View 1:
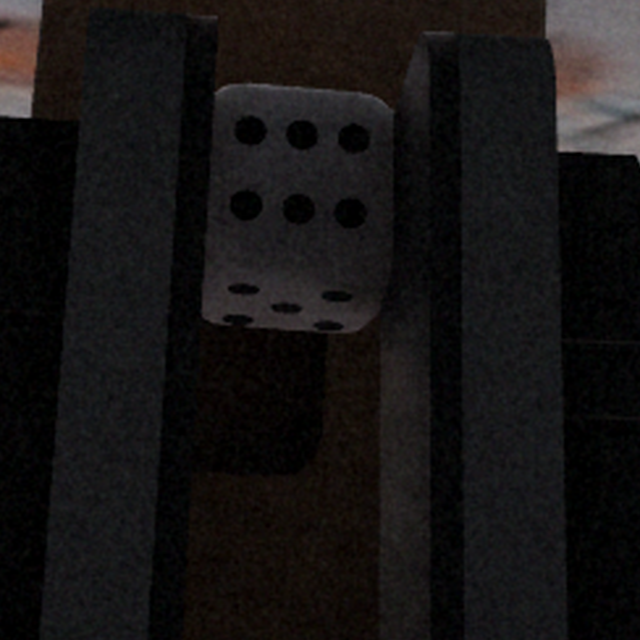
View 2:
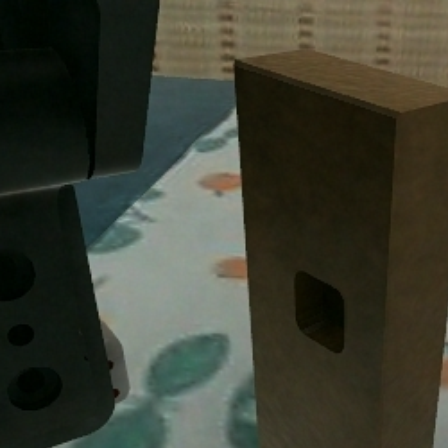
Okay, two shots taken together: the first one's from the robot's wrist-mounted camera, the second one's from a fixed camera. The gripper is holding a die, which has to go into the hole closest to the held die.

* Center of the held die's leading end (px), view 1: [283, 246]
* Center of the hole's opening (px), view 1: [230, 382]
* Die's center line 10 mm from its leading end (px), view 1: [297, 186]
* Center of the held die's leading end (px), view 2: [118, 355]
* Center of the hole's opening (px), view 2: [318, 312]
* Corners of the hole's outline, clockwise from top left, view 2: [293, 265], [345, 293], [343, 359], [295, 329]
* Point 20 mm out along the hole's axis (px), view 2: [232, 351]
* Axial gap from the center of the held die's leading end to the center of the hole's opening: 37 mm
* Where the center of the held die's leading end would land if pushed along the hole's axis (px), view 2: [292, 284]
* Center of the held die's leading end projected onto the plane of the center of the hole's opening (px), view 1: [328, 422]
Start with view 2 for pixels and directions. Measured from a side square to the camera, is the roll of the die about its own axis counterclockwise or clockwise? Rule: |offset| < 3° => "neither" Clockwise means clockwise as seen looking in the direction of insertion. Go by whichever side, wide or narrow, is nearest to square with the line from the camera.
Clockwise
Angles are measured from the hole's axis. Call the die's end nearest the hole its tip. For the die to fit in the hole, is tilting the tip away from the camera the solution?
Yes
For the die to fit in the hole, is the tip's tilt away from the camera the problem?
No
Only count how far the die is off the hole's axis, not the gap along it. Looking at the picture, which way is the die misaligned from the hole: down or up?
Up
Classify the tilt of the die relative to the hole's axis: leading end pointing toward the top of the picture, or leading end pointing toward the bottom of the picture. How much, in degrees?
6° down
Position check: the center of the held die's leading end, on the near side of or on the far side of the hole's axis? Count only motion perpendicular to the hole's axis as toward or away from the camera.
Far side
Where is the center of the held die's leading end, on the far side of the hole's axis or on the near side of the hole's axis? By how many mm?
4 mm to the far side
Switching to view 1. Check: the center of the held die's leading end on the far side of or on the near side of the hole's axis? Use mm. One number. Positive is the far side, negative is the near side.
-5
